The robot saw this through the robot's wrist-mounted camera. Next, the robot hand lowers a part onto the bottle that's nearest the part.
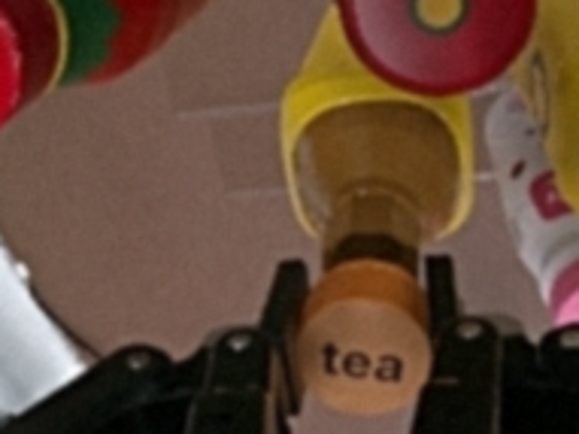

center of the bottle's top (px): (370, 269)
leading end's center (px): (368, 314)
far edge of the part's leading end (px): (364, 366)
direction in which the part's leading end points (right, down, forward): [0.01, -0.28, 0.96]
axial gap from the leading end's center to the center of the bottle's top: 7 mm
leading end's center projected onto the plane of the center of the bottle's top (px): (370, 296)
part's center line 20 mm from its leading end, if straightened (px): (365, 371)
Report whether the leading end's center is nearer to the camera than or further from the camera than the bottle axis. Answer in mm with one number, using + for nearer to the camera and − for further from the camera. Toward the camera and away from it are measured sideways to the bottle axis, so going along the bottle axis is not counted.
-9
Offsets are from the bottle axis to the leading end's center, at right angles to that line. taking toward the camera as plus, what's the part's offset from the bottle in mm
-9 mm
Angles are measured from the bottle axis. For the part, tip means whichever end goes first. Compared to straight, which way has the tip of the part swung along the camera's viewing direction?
Away from the camera
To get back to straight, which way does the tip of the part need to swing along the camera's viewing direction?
Toward the camera
